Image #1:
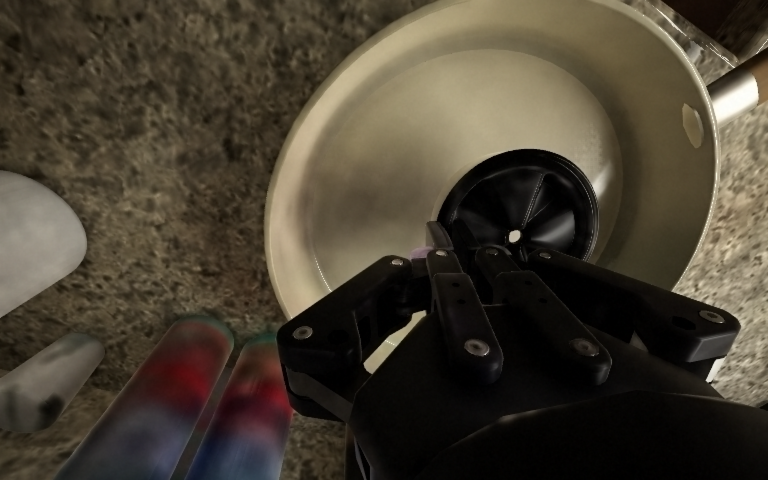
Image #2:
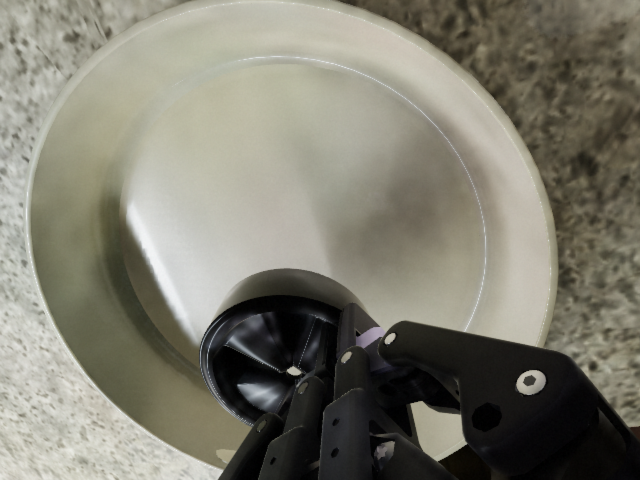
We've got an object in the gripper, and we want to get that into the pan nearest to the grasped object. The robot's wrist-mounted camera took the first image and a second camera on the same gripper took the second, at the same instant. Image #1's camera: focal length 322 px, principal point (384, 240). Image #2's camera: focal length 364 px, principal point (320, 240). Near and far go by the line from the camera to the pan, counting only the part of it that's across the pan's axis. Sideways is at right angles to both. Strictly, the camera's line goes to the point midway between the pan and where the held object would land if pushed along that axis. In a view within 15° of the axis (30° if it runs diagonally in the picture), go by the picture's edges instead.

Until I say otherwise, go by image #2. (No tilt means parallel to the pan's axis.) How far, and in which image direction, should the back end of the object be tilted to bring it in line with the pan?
5° to the left

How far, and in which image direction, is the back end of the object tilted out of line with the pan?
5° to the right

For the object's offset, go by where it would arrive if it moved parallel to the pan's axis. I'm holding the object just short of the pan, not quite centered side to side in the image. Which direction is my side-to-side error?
Rightward.

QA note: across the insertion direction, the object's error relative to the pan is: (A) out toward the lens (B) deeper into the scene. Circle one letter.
B
